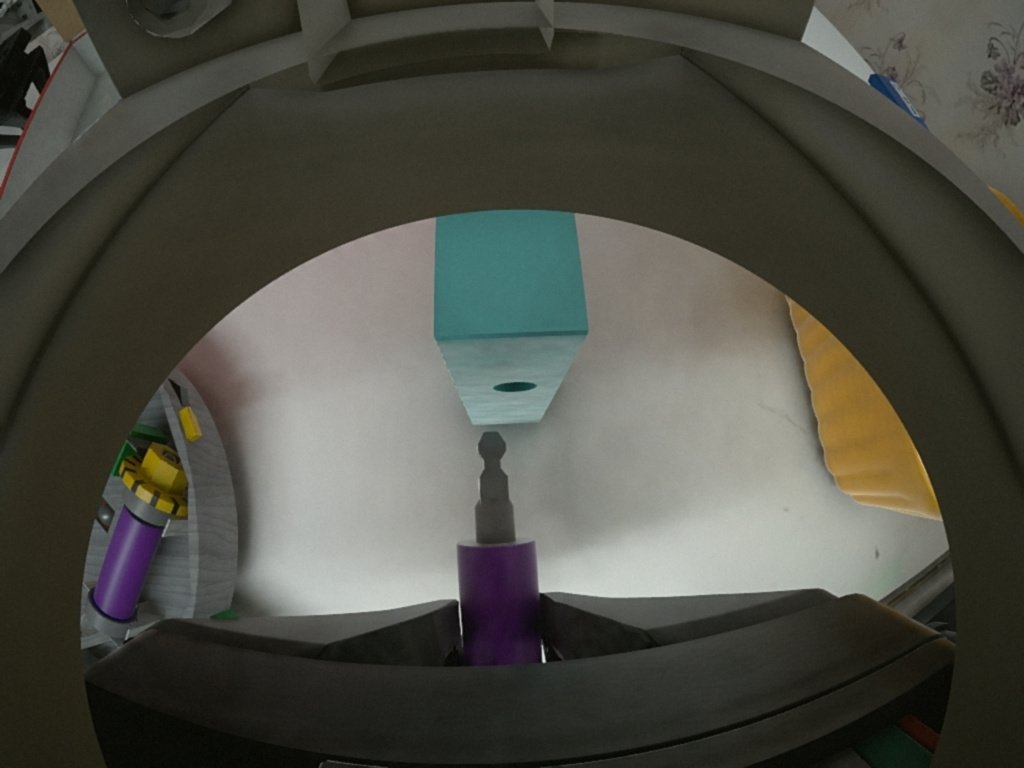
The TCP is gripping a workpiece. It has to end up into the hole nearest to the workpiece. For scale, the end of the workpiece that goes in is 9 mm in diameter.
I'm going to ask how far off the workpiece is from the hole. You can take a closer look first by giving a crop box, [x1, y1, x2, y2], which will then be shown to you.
[390, 330, 670, 610]
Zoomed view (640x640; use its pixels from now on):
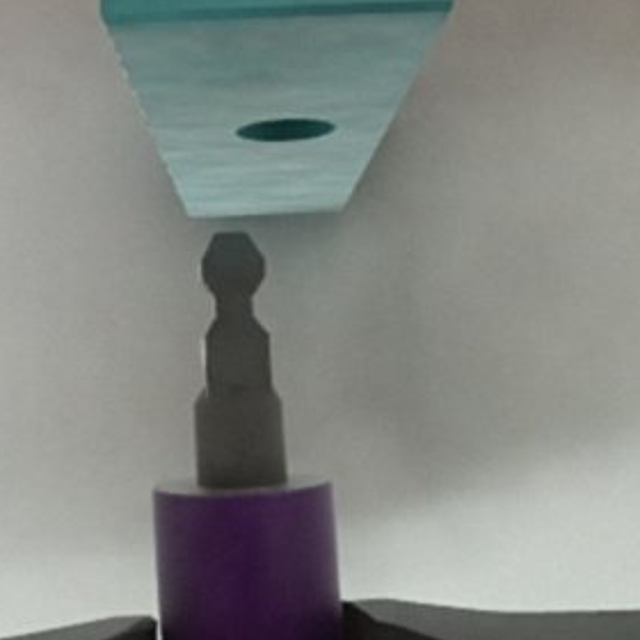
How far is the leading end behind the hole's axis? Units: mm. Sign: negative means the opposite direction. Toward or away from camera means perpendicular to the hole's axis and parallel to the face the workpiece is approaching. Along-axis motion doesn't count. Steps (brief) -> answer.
Leading end at (229, 233), hole at (285, 130)
Gap along the axis ≈ 11.1 mm
Pushed straight in, it lands at (224, 125)
Its miss has a component of 8.2 px toward the viewer
Scale that way ≈ 2.17 px/mm
Offset = 8.2 / 2.17 = 3.8 mm
Answer: -3.8
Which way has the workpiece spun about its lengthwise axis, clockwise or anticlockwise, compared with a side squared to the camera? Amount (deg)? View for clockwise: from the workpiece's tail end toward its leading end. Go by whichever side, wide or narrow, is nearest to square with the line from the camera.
5 deg clockwise
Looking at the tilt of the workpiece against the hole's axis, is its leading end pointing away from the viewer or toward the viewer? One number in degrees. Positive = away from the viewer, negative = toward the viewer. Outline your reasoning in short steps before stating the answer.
If it were straight, the workpiece would be seen about 83° from end-on
It's seen about 83° from end-on
Its tail end leans 83 - 83 = 0°
Answer: 0
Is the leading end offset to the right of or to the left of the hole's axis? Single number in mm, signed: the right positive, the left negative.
-6.3
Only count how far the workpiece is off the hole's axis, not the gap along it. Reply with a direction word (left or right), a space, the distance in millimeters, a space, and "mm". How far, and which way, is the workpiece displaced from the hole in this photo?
left 6.3 mm
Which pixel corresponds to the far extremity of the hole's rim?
(285, 141)
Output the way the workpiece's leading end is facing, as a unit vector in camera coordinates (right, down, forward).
[-0.05, -0.97, 0.23]
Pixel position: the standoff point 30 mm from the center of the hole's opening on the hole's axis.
(300, 417)
